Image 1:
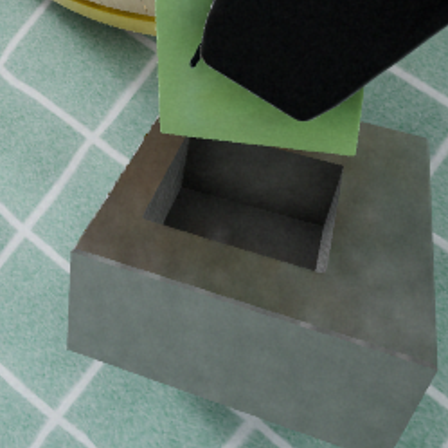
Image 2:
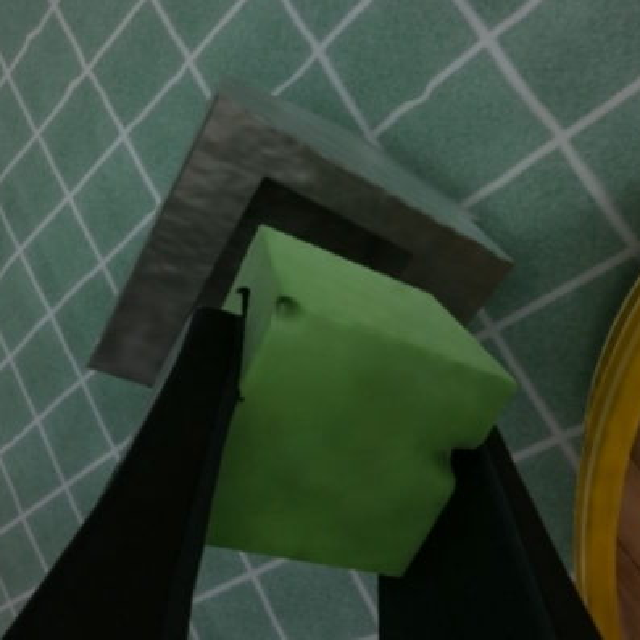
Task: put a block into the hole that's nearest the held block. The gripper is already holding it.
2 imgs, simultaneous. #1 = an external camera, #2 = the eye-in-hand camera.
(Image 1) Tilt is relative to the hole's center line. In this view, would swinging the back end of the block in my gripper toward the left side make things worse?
Yes
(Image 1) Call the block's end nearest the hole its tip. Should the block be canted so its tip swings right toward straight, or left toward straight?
Left
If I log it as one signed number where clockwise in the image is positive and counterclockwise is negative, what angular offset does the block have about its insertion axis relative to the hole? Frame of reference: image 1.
-4°
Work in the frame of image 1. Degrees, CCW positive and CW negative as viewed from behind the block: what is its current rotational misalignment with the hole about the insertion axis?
4°
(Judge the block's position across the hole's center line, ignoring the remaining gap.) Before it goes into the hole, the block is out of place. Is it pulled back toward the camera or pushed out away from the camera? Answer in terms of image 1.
Pulled back
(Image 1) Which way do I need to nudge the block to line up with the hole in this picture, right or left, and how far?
Right, 1.1 mm
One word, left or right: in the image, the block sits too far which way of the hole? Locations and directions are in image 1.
left
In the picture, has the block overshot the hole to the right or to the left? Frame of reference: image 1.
It has overshot to the left.
